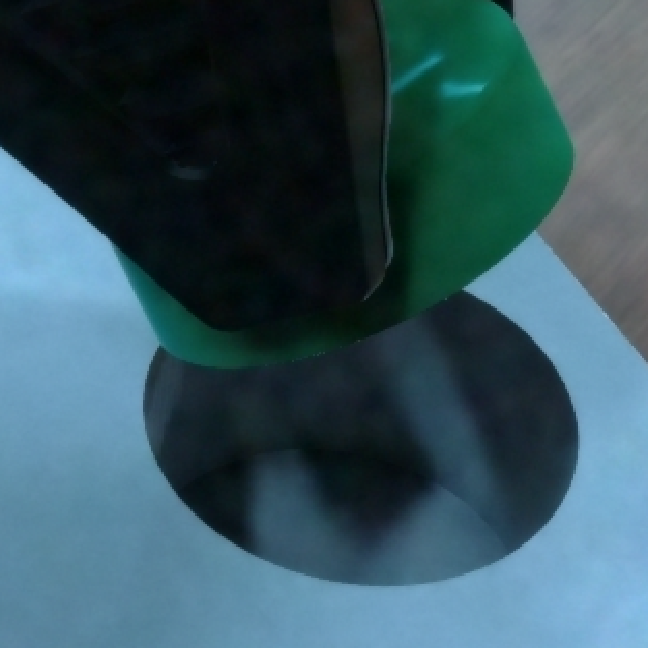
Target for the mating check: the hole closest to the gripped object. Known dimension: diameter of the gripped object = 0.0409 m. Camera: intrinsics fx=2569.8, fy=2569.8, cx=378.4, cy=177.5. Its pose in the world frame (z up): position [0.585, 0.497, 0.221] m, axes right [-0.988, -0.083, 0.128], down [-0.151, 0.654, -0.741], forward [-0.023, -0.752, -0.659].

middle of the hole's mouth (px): (362, 413)
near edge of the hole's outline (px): (333, 581)
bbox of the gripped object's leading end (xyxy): [155, 109, 575, 371]
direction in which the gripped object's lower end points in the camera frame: [0.40, 0.83, 0.39]
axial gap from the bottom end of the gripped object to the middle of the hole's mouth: 23.0 mm
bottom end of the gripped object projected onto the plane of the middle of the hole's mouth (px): (332, 409)
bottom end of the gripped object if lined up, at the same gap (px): (394, 238)
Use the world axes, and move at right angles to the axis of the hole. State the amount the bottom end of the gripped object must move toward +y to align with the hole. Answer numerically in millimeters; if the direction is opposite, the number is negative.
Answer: 0.0
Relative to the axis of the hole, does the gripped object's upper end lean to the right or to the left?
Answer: left
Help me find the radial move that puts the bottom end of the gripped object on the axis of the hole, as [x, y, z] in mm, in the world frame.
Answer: [-2.9, 0.0, 0.0]
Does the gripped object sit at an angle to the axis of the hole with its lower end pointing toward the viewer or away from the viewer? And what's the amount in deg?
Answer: 14° toward
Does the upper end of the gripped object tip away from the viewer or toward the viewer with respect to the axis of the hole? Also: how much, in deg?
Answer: 14° away
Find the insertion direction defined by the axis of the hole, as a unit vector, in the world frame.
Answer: [0.00, 0.00, -1.00]
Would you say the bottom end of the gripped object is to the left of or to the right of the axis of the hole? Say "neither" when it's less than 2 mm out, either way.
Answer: left
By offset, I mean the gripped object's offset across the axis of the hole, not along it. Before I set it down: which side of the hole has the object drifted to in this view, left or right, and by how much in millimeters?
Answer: Left, 2.9 millimeters
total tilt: 35°
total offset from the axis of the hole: 2.9 mm
